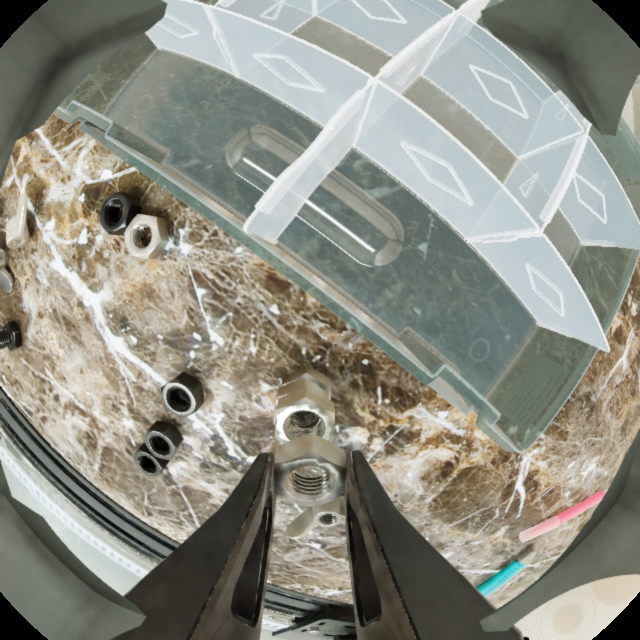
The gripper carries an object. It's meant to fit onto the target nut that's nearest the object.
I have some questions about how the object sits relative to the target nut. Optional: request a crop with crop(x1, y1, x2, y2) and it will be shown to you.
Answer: crop(220, 360, 370, 510)
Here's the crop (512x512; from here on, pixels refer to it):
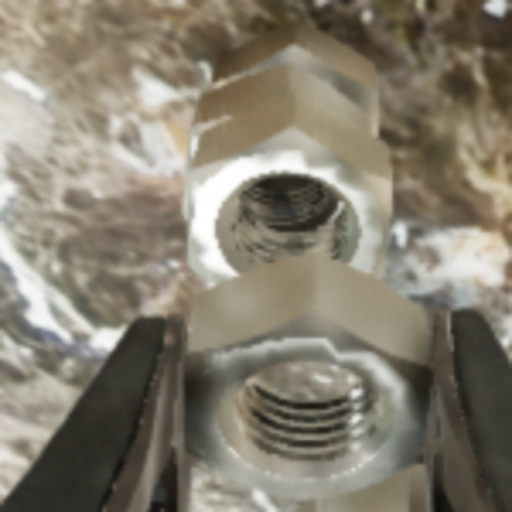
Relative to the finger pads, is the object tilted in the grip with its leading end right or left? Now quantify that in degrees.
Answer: left, 1°
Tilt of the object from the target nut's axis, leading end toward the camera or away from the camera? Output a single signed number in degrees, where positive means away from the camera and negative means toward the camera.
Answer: -1
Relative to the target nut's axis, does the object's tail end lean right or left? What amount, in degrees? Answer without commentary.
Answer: 0°
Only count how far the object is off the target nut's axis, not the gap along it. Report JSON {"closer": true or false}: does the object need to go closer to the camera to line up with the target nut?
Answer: {"closer": true}
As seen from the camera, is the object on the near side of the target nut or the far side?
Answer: far
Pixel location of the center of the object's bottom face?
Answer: (306, 345)
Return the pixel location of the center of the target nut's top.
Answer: (287, 233)
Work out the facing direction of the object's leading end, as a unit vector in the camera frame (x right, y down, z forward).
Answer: [-0.02, -0.20, 0.98]
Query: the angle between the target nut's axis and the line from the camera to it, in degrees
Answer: 33°
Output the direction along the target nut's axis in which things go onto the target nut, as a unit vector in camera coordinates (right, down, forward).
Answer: [-0.01, -0.19, 0.98]
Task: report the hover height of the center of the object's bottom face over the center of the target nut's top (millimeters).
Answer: 14 mm
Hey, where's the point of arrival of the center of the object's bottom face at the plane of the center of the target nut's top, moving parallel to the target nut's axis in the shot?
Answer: (308, 274)
